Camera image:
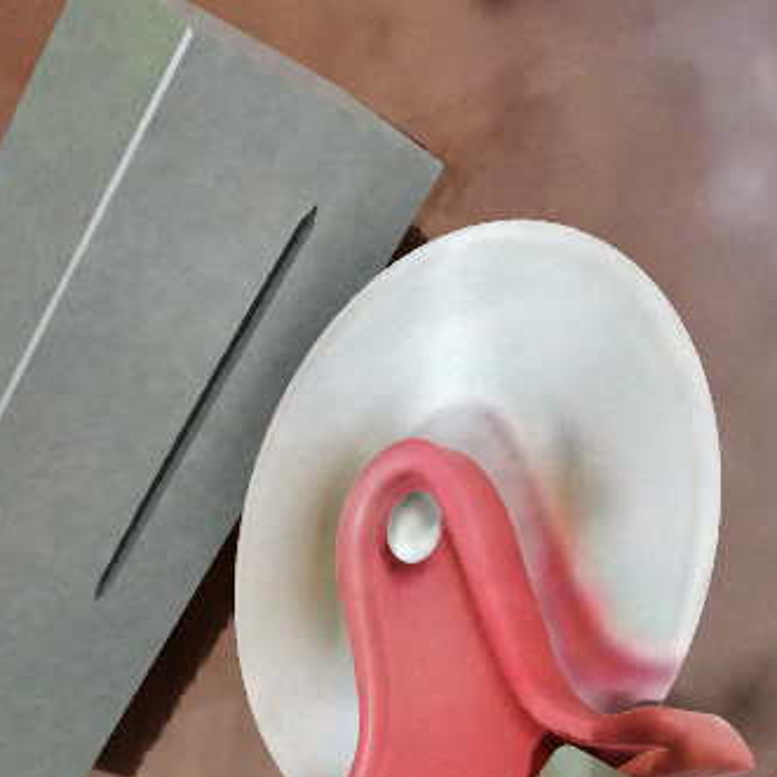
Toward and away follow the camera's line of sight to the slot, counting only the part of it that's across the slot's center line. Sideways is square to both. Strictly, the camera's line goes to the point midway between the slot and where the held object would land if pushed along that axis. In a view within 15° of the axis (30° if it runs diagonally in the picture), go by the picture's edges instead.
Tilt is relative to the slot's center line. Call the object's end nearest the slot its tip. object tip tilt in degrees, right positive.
3

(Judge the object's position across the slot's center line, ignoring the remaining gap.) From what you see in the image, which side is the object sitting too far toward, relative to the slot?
The right

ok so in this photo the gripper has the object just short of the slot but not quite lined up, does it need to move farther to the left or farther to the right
farther to the left
